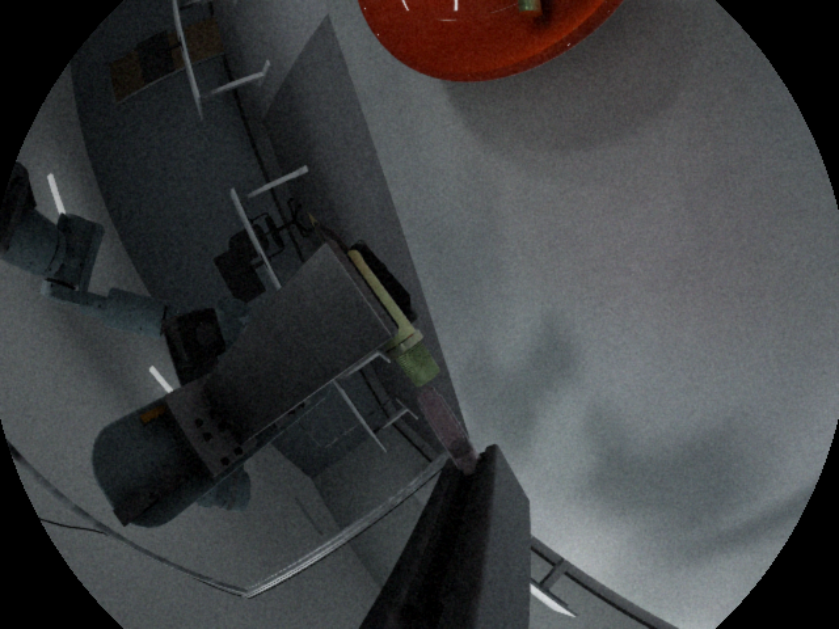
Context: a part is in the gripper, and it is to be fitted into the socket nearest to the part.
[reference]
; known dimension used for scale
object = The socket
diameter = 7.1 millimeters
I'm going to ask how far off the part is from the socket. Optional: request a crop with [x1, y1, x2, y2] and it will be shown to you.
[370, 330, 510, 470]
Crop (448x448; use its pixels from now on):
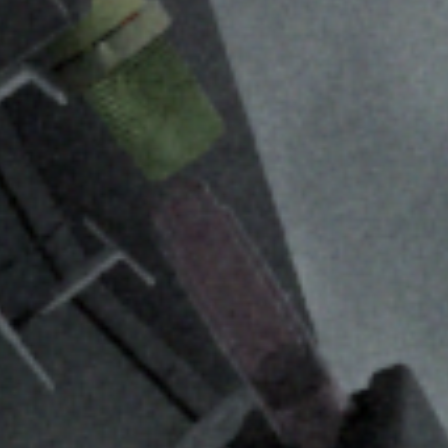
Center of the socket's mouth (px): (187, 152)
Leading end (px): (175, 196)
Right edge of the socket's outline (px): (220, 128)
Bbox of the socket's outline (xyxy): [153, 128, 221, 177]
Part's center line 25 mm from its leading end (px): (305, 402)
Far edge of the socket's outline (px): (182, 147)
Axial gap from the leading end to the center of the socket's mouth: 2.6 mm
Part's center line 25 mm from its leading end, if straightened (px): (327, 395)
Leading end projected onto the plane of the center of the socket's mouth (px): (158, 173)
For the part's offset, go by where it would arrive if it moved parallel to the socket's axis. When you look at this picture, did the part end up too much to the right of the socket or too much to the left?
left
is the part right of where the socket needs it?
no
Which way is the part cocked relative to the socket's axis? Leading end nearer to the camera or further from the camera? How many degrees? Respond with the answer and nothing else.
Nearer, 3°
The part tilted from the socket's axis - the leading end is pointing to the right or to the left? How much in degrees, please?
Right, 5°
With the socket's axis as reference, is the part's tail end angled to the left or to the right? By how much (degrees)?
Left, 5°
